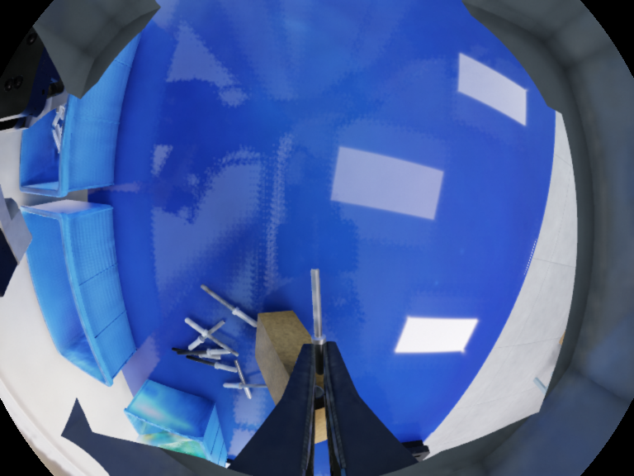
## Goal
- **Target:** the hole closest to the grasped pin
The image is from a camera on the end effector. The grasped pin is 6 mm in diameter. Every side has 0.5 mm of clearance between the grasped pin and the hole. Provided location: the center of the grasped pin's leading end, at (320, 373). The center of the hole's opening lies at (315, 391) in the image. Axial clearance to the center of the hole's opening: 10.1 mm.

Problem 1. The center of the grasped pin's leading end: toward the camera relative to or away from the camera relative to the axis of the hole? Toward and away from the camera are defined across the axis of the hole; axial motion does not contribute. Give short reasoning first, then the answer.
Leading end at (320, 373), hole at (315, 391)
Gap along the axis ≈ 10.1 mm
Pushed straight in, it lands at (316, 387)
Its miss has a component of 4.5 px away from the camera
Scale that way ≈ 1.57 px/mm
Offset = 4.5 / 1.57 = 2.9 mm
So: Away
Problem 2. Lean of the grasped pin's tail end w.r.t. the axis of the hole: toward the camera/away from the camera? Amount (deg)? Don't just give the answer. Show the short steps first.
If it were straight, the grasped pin would be seen about 45° from end-on
It's seen about 51° from end-on
Its tail end leans 51 - 45 = 6° away from the camera, so its leading end points toward the camera
So: Away, 6°
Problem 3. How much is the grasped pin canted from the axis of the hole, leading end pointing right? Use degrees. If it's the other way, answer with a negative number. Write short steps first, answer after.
Leading end at (320, 373)
30 mm back along its center line: (317, 313)
If it were straight, that would be at (335, 319)
The difference has a component of 19.6 px left
At about 2.62 px/mm, that's 19.6 / 2.62 = 7.5 mm
Its tail end leans asin(7.5 / 30) = 14° that way, so its leading end points right
So: 14
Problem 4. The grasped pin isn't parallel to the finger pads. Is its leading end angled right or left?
Right
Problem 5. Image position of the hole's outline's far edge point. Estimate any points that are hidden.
(316, 386)
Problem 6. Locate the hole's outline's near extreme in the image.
(313, 397)
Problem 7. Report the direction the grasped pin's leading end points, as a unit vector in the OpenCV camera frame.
[0.05, 0.99, 0.12]
